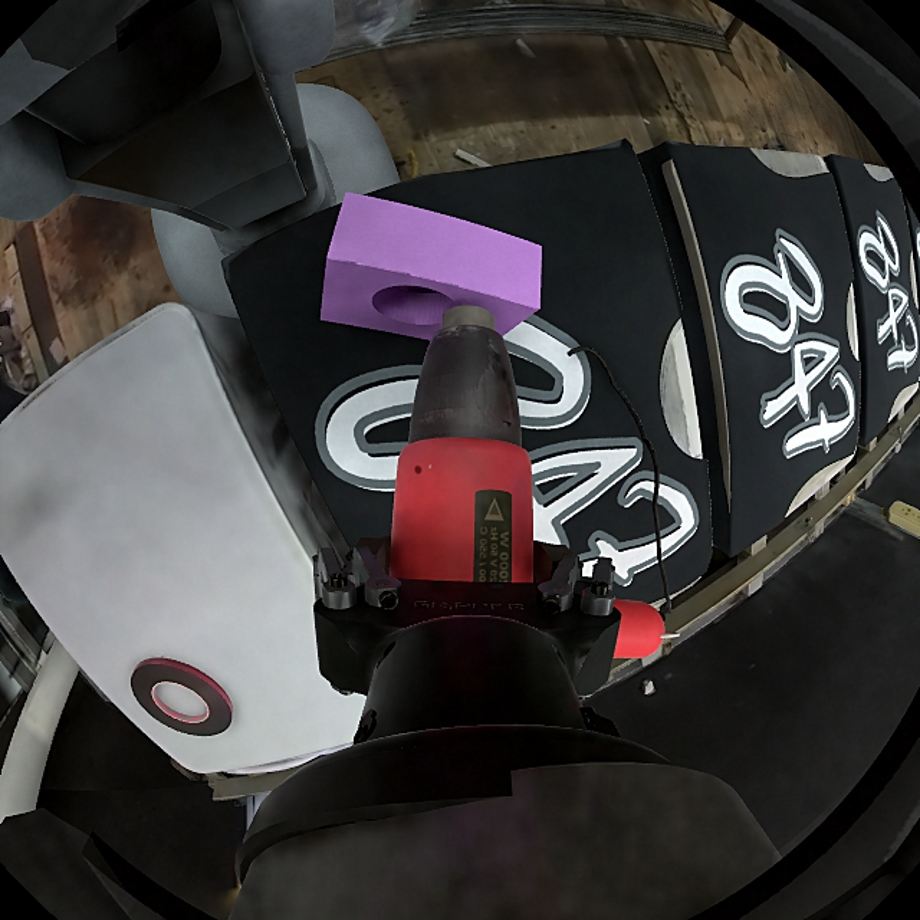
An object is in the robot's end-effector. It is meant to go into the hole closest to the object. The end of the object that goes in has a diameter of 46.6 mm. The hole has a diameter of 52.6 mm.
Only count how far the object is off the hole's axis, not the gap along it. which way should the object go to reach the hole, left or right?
left
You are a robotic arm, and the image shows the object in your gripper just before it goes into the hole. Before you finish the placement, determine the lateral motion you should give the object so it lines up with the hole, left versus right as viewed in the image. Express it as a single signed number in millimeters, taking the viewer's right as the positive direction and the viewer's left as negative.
-33.0 mm
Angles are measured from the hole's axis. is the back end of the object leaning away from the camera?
no
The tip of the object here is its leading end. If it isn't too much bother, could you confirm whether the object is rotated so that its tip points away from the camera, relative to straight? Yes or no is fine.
Yes
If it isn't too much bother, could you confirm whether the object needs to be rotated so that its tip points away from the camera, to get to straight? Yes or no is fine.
No
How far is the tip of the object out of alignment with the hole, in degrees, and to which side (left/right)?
3 degrees, left
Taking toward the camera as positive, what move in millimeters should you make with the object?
-3.7 mm
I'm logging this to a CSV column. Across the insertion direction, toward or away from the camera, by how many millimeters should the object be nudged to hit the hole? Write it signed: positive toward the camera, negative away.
-3.7
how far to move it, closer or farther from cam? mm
farther, 3.7 mm
